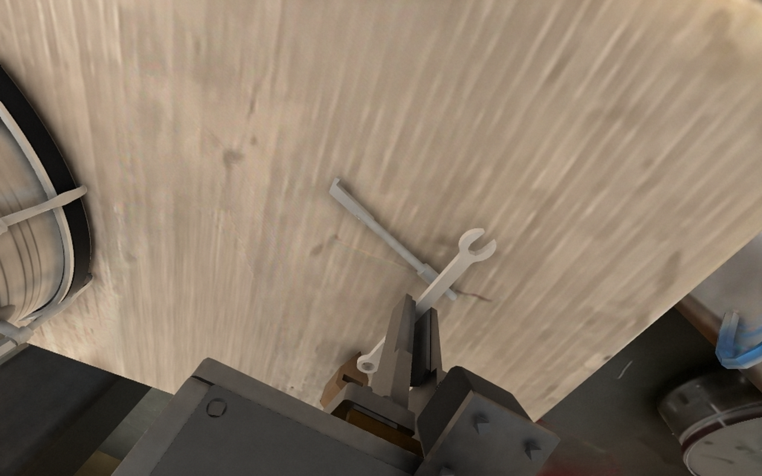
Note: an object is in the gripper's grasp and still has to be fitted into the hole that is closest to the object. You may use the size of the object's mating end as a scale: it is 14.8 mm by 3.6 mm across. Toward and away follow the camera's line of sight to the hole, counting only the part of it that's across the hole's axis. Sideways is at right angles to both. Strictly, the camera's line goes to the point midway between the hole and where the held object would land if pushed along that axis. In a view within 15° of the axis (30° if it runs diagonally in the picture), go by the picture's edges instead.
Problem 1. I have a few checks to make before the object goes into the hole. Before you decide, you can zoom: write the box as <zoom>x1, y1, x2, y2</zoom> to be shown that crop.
<zoom>320, 340, 420, 440</zoom>
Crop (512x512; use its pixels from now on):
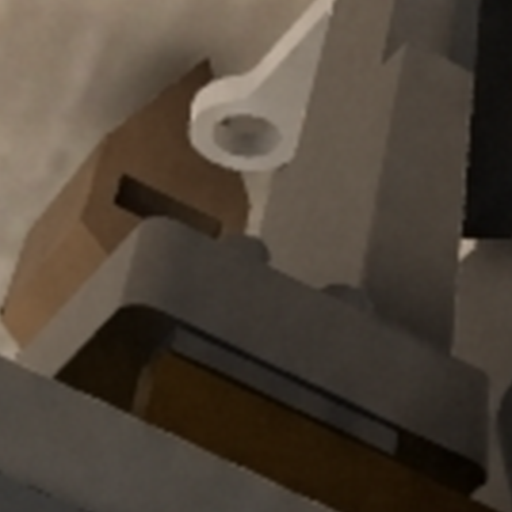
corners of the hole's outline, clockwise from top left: [122, 172], [223, 221], [216, 254], [113, 204]
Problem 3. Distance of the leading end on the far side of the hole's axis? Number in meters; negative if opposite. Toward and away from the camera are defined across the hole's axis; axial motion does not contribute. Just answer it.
-0.003
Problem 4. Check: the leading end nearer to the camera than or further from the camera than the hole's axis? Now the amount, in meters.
0.003 m nearer
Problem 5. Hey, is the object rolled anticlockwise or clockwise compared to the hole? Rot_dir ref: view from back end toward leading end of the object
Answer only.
anticlockwise
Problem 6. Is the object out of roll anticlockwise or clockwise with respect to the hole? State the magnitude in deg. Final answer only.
6 degrees anticlockwise
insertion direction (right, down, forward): [-0.48, 0.73, 0.48]
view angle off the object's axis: 40 degrees
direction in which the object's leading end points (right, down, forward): [-0.49, 0.72, 0.49]
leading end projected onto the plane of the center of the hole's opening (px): [156, 225]
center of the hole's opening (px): [168, 213]
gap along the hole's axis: 0.020 m
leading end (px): [221, 152]
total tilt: 1 degree
